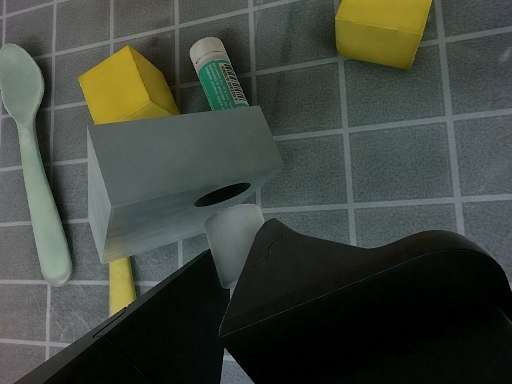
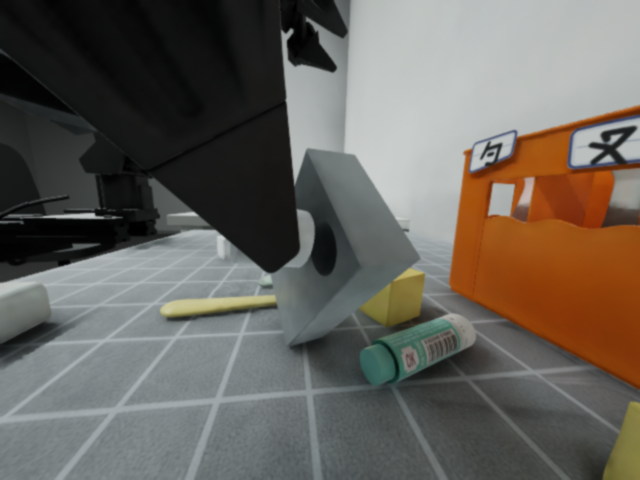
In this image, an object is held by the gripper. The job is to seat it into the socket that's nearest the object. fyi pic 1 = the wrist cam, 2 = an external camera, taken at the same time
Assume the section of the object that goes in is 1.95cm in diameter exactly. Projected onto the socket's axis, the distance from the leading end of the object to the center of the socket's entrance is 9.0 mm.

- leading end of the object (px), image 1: x=231, y=216
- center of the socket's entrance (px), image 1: x=222, y=195
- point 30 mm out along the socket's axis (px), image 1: x=253, y=278
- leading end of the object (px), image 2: x=301, y=239
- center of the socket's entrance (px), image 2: x=321, y=248
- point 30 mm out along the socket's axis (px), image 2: x=235, y=255
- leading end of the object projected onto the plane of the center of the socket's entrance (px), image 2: x=324, y=237
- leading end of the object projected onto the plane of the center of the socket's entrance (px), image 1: x=222, y=192

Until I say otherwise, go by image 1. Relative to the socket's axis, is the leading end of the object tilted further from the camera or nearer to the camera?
further

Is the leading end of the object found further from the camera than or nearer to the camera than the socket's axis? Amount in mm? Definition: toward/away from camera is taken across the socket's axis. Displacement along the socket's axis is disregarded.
nearer, 4.5 mm

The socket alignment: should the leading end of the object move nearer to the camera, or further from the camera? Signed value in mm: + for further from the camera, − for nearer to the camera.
4.5

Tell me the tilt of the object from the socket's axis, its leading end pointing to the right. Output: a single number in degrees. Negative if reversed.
3

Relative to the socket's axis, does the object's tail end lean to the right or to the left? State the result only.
left

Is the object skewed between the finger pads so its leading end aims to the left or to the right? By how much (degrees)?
right, 2 degrees

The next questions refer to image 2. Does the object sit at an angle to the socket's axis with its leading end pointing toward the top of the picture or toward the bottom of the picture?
down

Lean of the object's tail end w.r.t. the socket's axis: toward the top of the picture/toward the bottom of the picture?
up

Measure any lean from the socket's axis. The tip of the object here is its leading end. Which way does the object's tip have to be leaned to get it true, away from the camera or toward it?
Toward

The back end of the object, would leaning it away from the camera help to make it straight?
Yes

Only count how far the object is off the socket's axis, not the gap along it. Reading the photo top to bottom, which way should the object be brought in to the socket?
Toward the bottom

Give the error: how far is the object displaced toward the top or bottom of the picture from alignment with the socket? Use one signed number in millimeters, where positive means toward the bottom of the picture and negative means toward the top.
-3.7 mm
